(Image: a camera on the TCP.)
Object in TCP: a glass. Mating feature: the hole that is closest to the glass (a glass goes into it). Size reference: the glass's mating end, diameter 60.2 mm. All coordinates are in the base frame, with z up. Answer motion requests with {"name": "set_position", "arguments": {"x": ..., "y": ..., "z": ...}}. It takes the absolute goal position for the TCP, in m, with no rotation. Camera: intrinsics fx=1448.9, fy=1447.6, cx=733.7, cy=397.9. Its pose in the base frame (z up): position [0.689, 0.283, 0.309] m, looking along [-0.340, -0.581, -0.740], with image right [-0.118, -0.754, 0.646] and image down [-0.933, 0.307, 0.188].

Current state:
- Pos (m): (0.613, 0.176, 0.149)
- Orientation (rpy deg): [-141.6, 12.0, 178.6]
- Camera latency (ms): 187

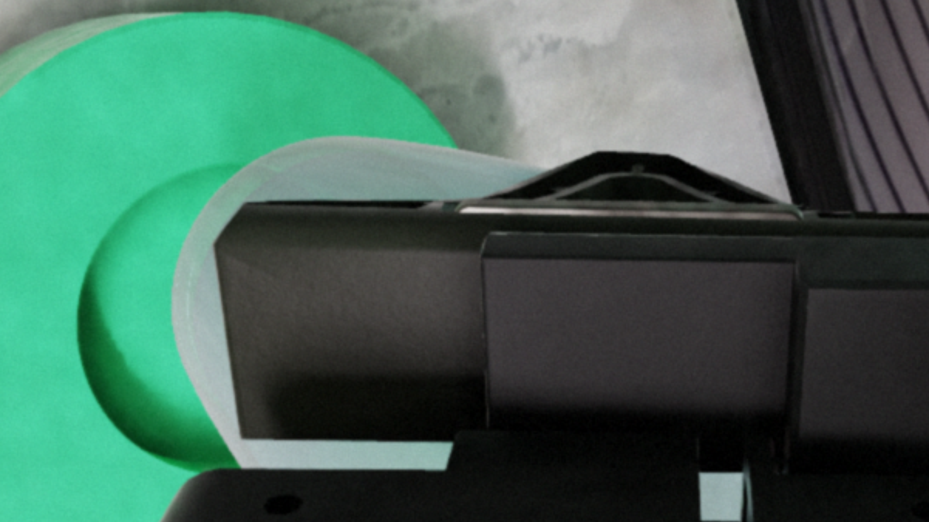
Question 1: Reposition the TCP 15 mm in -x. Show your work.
Now at (0.613, 0.176, 0.149)
Move by (-0.015, 0.000, 0.000)
x: 0.613 - 0.015 = 0.598
y: 0.176 + 0.000 = 0.176
z: 0.149 + 0.000 = 0.149
=> {"name": "set_position", "arguments": {"x": 0.598, "y": 0.176, "z": 0.149}}

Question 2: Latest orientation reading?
[-141.6, 12.0, 178.6]
